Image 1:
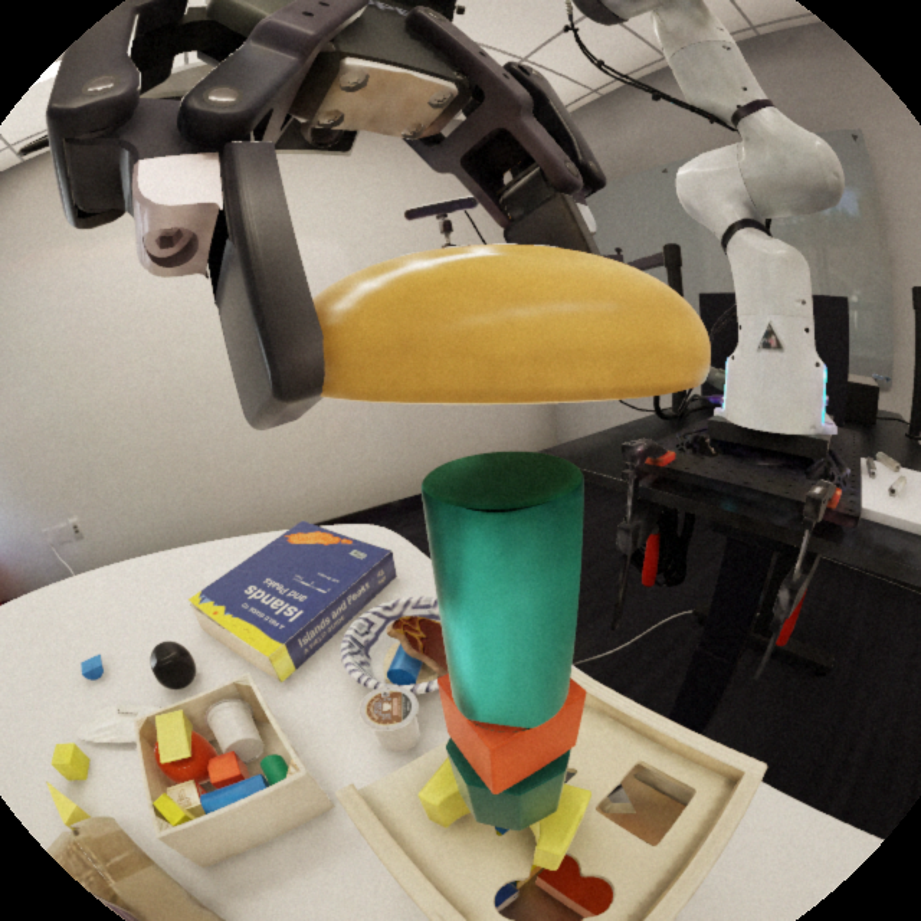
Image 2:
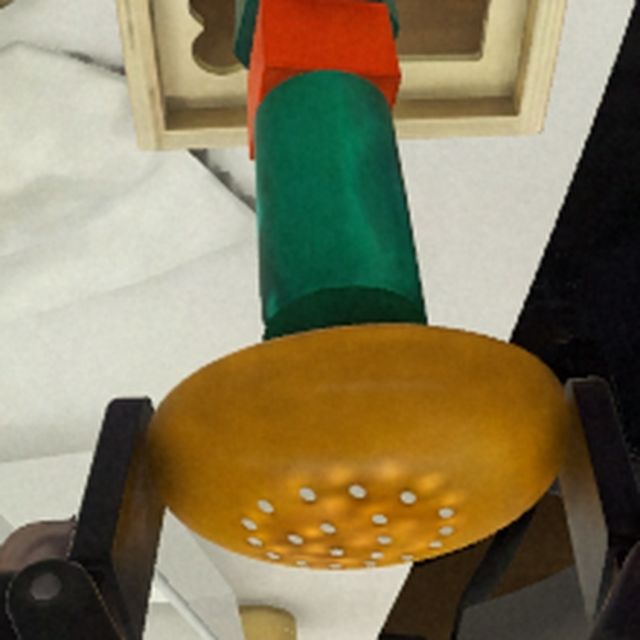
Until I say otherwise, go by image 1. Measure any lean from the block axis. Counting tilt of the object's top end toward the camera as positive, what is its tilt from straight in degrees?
4°
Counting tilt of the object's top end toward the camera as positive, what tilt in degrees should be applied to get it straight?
-4°
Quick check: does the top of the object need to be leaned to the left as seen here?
Yes.
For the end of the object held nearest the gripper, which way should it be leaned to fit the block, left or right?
left
